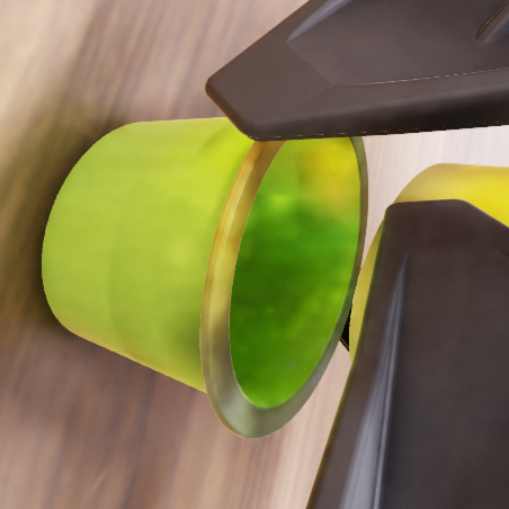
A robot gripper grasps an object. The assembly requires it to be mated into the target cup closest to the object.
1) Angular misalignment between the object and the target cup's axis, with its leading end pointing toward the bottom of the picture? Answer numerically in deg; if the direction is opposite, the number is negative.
-9

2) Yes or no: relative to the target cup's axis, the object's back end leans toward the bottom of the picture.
yes

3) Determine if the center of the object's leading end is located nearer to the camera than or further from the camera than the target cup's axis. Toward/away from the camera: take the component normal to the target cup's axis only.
further

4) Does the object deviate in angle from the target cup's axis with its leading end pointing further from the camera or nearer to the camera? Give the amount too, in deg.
further, 11 degrees

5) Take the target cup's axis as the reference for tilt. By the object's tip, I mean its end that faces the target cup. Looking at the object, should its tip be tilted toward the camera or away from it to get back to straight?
toward

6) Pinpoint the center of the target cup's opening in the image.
[310, 256]

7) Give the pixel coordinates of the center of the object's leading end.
[417, 275]

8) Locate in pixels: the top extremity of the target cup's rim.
[338, 123]

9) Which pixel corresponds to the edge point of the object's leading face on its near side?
[362, 262]

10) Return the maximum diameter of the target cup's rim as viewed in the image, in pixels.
293 px

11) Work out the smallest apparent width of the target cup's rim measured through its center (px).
114 px

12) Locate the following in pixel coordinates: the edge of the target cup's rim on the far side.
[355, 263]

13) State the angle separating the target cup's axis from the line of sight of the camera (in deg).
67 degrees

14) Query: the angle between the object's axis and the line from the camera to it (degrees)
66 degrees

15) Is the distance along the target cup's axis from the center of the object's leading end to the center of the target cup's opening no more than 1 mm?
no

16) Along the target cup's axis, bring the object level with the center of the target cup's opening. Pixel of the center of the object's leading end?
[334, 261]
